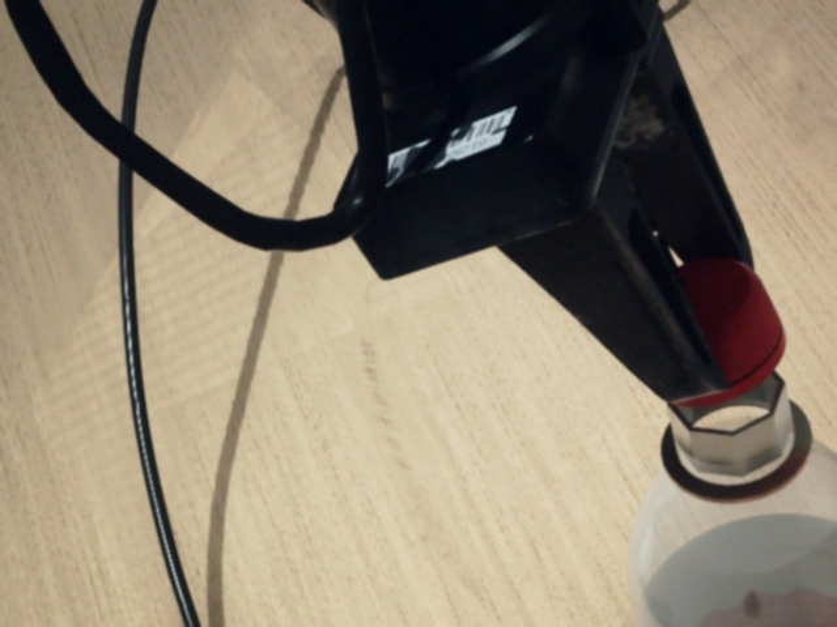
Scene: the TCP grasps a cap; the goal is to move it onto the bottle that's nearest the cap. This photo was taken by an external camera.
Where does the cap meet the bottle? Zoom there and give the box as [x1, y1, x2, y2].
[597, 270, 837, 510]
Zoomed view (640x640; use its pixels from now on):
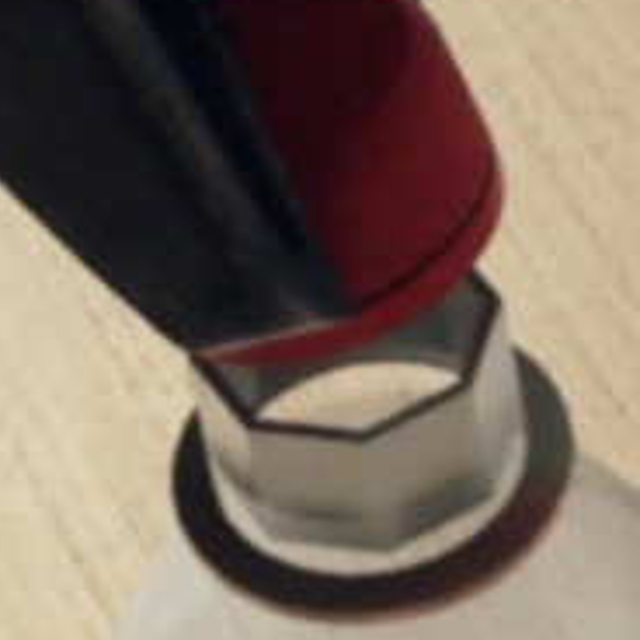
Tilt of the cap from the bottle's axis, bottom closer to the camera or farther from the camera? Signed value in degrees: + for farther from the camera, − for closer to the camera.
-7
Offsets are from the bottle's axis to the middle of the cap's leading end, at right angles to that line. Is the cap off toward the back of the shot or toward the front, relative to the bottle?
Toward the back
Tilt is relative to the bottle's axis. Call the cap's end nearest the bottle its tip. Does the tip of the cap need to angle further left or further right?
Further left
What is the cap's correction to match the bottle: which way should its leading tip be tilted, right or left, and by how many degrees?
Left, 10 degrees
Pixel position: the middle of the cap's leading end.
(322, 232)
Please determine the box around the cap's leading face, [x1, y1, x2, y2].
[143, 103, 506, 366]
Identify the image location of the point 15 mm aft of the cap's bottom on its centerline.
(261, 95)
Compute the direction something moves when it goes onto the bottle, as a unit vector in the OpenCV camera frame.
[0.23, 0.71, 0.67]
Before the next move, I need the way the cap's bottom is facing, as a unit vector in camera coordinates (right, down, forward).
[0.40, 0.73, 0.55]
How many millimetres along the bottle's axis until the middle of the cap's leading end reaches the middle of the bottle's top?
5 mm
